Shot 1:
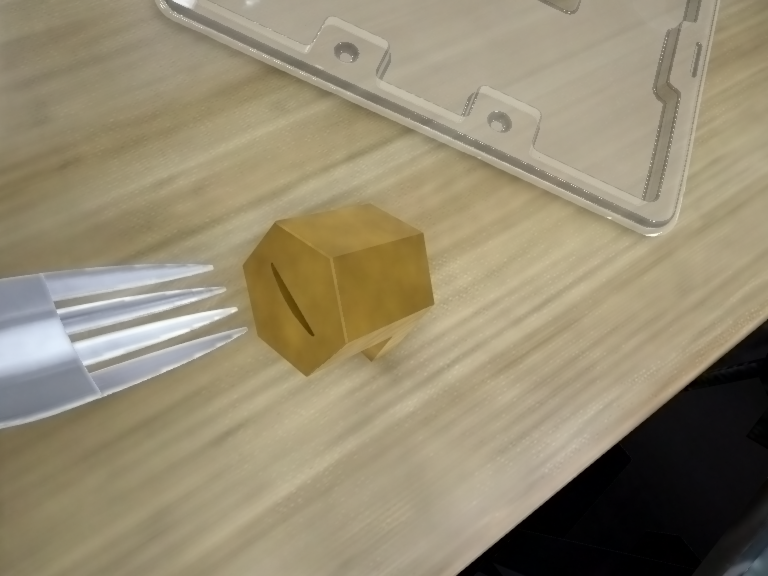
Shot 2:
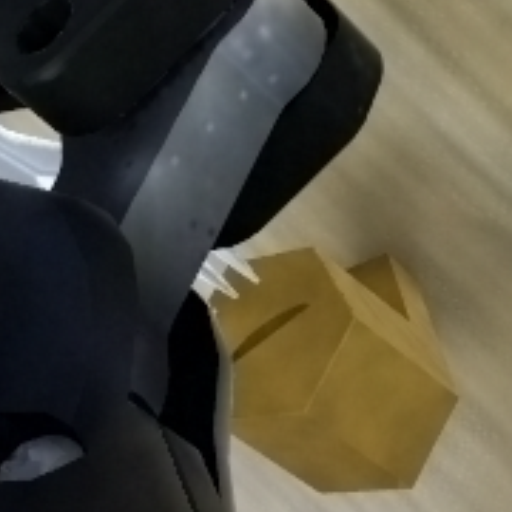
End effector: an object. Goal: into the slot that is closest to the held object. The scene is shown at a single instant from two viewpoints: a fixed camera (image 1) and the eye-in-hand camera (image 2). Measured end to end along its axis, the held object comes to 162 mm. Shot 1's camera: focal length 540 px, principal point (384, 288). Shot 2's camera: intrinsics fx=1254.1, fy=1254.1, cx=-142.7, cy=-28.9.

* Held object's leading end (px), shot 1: (231, 298)
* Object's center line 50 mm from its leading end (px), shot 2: (66, 194)
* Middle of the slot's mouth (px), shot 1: (290, 301)
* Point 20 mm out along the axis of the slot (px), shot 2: (204, 289)
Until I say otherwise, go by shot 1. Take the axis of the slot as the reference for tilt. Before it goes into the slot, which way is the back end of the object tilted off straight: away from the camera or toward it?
The back end is tilted 3° toward the camera.
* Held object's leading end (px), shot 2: (226, 306)
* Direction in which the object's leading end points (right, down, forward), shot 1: [0.61, -0.19, 0.77]
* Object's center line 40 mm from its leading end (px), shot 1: (43, 345)
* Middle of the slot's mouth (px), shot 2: (263, 332)
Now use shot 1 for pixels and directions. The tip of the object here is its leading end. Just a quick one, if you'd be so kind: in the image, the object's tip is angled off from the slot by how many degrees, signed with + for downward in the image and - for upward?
+2°
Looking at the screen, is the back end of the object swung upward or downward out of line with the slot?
upward
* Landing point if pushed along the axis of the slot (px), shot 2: (287, 350)
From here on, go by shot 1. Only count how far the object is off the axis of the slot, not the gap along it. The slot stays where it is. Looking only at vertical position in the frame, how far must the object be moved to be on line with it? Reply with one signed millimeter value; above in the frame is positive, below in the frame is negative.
-5 mm
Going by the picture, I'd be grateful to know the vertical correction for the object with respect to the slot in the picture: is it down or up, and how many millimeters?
Down, 5 mm
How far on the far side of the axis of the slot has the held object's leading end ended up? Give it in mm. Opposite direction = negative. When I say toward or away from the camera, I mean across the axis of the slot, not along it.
-6
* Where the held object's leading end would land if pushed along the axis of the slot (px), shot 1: (297, 278)
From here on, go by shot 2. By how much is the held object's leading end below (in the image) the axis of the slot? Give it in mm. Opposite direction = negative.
0
